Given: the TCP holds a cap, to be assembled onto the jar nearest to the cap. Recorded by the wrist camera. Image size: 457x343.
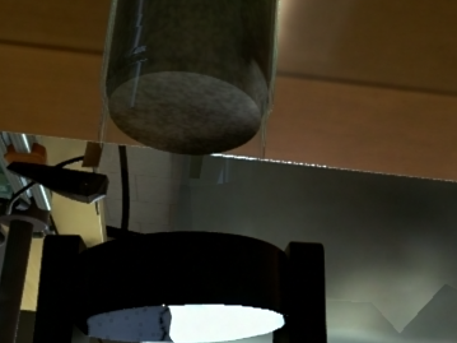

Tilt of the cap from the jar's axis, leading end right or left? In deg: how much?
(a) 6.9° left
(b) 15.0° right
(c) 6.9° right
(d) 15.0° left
a
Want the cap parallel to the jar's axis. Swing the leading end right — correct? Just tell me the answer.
yes
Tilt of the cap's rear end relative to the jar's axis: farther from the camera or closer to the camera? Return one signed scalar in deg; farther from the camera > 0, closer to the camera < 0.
0.3
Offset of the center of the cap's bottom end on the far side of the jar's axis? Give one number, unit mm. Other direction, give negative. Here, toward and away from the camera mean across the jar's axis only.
-6.7
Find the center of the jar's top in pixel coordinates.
(184, 118)
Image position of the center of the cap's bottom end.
(180, 265)
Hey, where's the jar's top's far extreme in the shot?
(181, 154)
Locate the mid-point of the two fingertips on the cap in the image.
(184, 248)
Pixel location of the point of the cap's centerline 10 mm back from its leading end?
(181, 312)
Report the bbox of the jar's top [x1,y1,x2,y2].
[107, 71, 261, 155]
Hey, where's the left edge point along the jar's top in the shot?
(107, 110)
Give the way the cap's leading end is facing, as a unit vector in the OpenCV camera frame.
[-0.03, -0.96, 0.26]
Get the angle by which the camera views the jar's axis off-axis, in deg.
59.2°
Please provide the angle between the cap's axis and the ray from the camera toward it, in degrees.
73.9°
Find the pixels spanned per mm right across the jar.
4.2
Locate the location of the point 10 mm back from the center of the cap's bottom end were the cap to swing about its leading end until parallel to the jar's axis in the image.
(175, 312)
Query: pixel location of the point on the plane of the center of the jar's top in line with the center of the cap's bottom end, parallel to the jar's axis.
(196, 104)
